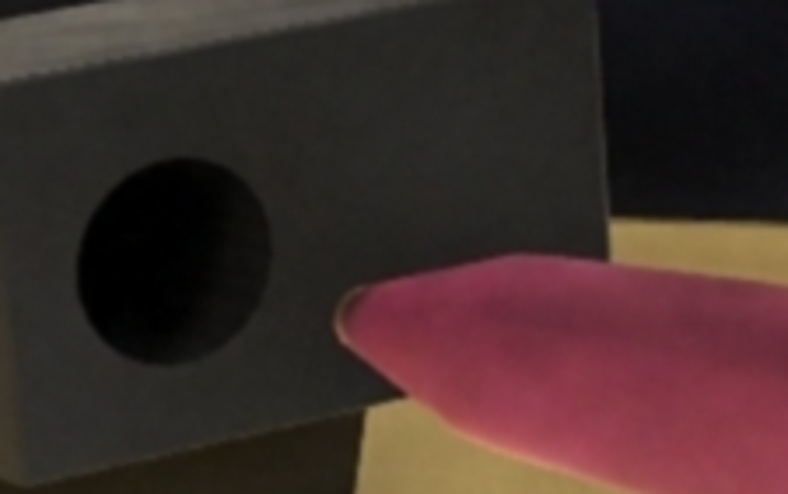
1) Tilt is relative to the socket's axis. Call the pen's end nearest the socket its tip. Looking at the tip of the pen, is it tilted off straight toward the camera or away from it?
Toward
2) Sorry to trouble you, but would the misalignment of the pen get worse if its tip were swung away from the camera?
No
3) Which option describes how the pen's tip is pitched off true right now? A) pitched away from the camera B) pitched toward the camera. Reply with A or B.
B
